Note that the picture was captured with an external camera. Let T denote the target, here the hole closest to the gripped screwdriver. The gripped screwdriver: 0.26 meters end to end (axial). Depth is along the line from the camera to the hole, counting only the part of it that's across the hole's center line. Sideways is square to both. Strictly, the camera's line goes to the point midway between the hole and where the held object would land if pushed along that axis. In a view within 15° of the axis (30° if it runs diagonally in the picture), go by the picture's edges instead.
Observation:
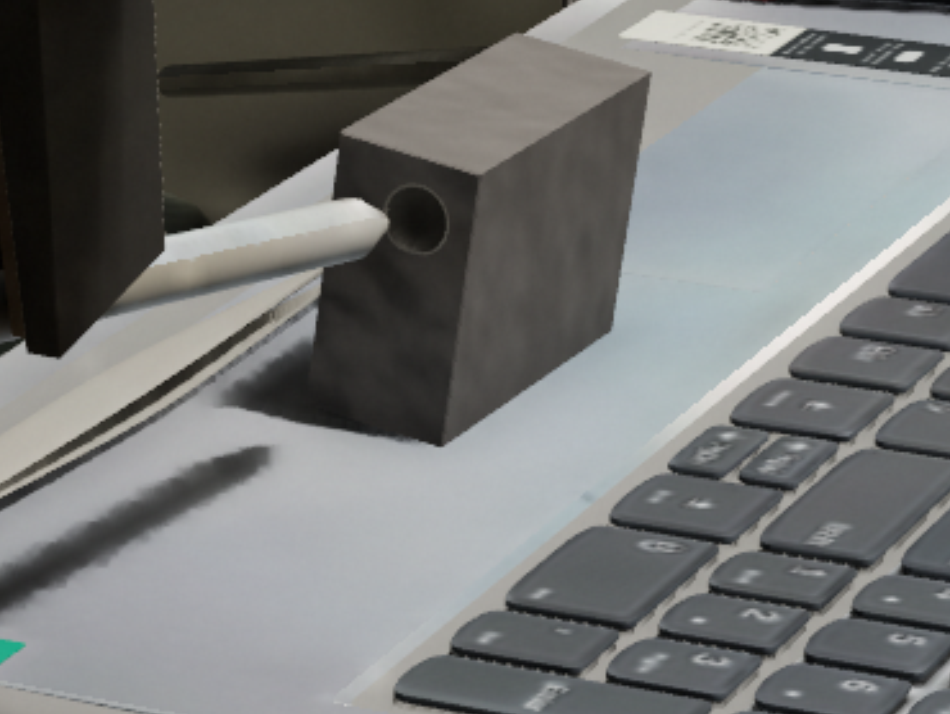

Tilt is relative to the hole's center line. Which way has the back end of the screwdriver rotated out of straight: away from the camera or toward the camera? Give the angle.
Toward the camera, 7°
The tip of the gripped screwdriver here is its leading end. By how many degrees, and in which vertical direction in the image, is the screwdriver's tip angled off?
8° down
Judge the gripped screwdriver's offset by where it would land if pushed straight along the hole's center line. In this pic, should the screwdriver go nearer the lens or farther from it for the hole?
Farther
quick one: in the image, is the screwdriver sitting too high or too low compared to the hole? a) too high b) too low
a
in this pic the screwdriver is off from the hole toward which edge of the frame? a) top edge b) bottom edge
a
